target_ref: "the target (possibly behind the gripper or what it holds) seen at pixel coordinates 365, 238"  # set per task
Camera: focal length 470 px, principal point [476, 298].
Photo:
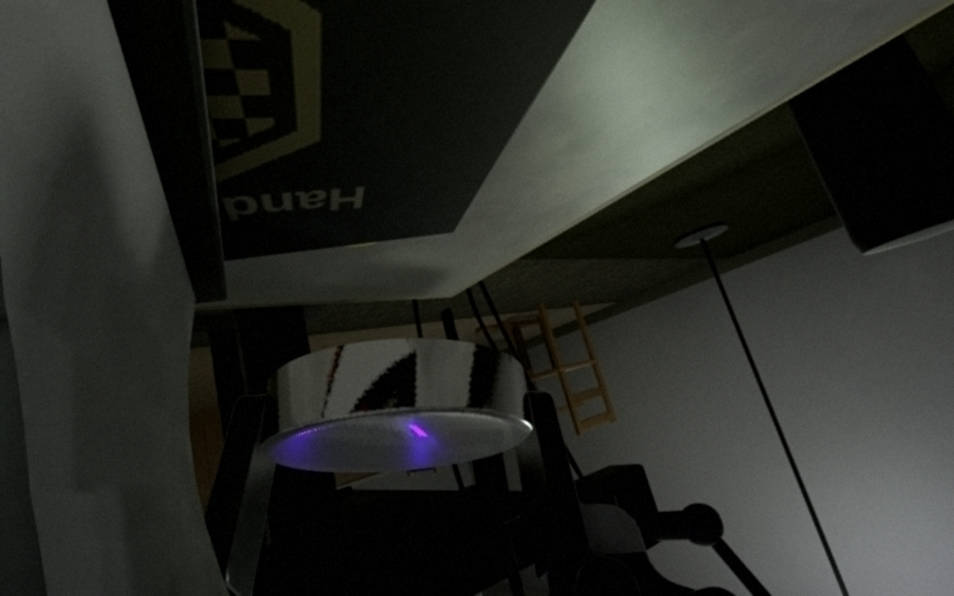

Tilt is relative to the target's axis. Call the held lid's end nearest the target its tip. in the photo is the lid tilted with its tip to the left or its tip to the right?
right
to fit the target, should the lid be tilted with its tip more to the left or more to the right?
left
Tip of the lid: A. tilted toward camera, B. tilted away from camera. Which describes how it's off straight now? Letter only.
B
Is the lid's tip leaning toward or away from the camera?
It's leaning away from the camera.
